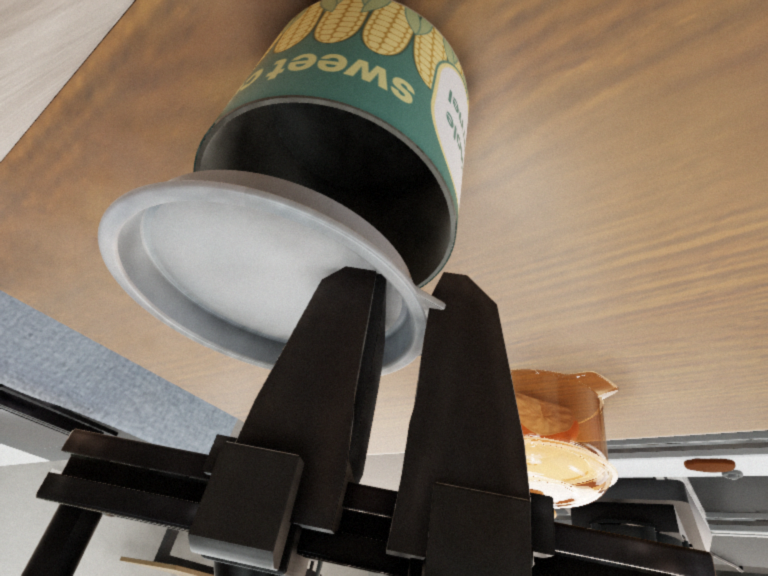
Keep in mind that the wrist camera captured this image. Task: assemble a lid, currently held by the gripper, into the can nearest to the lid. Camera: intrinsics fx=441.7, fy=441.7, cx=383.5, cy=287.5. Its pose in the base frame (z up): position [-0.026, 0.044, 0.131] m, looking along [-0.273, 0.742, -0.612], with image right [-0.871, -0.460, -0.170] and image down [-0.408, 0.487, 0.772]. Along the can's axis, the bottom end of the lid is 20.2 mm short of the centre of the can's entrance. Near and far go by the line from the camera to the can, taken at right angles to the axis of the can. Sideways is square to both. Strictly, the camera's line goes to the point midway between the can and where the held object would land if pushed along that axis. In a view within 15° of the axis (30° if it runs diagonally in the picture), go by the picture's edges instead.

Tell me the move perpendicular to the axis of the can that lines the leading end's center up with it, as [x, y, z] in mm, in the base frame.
[-4.6, -0.6, 0.0]
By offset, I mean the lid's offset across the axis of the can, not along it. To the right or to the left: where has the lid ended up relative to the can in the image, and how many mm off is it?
To the left, 5 mm
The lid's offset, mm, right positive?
-5 mm
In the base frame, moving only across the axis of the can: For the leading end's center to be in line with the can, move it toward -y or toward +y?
-y
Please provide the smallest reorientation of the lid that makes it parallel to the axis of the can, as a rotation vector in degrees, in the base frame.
[4, 1, 0]
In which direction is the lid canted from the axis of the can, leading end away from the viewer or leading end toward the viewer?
Toward
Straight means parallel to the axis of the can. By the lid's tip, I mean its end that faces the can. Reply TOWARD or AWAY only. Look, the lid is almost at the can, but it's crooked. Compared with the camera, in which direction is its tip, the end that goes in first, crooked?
TOWARD
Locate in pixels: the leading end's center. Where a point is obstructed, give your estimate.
[280, 277]
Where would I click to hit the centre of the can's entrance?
[324, 222]
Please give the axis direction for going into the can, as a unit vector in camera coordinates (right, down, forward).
[0.17, -0.77, 0.61]
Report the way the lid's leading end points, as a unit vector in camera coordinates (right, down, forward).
[0.19, -0.81, 0.56]
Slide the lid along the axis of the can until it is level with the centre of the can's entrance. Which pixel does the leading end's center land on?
[306, 215]
